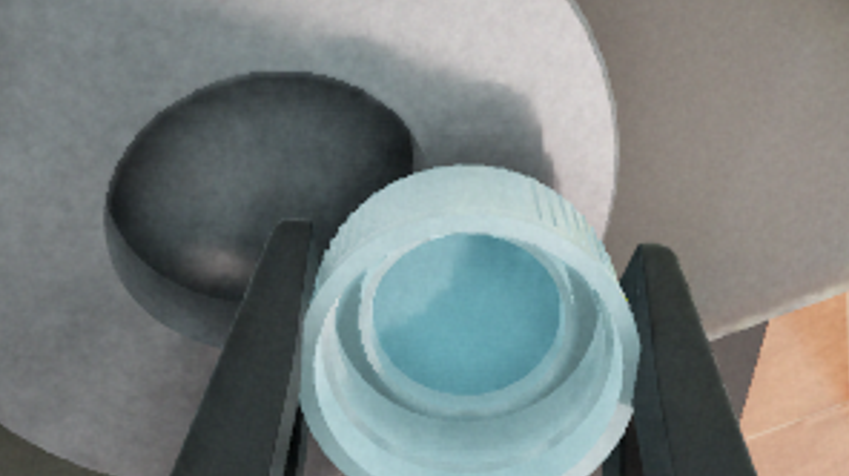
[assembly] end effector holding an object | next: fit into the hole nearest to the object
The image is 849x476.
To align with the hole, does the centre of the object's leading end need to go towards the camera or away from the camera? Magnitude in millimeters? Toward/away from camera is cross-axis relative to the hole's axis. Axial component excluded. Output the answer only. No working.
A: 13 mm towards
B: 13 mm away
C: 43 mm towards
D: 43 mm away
A

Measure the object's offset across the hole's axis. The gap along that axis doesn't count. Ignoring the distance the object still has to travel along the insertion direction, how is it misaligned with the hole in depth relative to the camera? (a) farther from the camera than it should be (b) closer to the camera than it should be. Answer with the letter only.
a

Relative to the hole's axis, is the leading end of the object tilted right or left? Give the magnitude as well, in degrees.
10.6 deg right

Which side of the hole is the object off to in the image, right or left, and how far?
Right, 15 mm

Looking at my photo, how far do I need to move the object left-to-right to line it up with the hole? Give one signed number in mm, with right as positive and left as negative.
-15 mm

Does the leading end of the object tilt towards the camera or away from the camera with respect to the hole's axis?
away

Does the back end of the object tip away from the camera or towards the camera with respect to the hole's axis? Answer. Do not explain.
towards
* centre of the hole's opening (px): x=275, y=222
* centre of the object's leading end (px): x=466, y=300
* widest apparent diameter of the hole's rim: 331 px
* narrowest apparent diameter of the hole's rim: 279 px
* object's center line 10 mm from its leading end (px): x=467, y=345
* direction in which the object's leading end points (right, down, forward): [-0.03, -0.42, 0.91]
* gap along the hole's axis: 6 mm
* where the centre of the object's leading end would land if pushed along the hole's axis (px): x=452, y=270
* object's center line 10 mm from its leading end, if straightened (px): x=492, y=358
